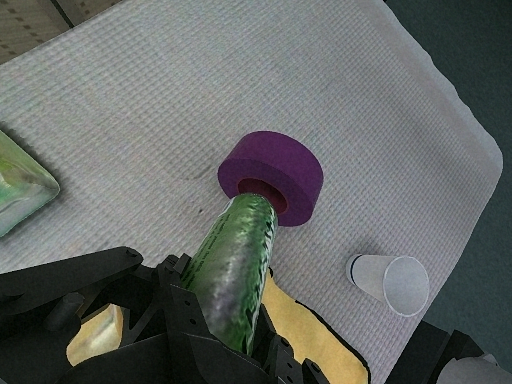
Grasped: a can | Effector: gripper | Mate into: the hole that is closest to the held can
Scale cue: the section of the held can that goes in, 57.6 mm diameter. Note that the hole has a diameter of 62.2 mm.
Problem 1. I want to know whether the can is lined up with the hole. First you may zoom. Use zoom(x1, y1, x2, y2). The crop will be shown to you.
zoom(150, 144, 390, 384)
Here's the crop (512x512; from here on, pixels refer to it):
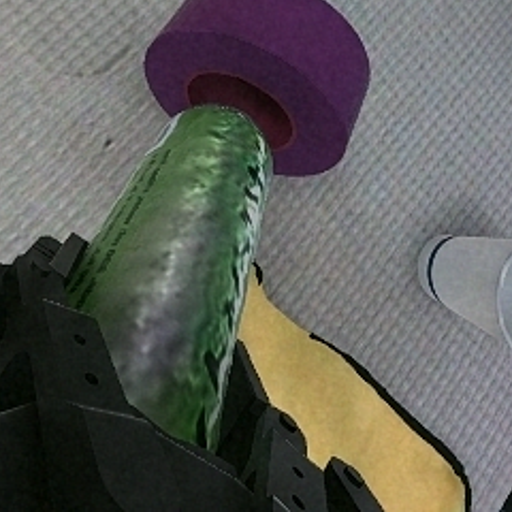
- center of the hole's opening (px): x=237, y=113
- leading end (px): x=218, y=148
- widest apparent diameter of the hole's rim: 115 px
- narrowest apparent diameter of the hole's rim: 59 px
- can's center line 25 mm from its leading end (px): x=205, y=179
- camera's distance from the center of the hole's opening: 23.3 cm
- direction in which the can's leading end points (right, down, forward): [0.22, -0.48, 0.85]
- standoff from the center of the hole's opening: 26.0 mm
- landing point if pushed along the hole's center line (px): x=239, y=109
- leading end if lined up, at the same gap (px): x=216, y=152

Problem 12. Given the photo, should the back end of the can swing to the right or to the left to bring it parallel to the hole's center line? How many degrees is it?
4.0° left

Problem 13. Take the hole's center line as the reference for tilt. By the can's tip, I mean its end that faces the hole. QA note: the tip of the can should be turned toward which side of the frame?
Right

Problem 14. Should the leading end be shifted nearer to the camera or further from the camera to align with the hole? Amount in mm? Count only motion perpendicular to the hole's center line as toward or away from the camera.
Can't tell exactly from this view: probably between 2.0 mm further and 12.0 mm further. A closer look or another angle would help.

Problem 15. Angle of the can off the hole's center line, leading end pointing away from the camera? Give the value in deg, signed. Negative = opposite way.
27.3
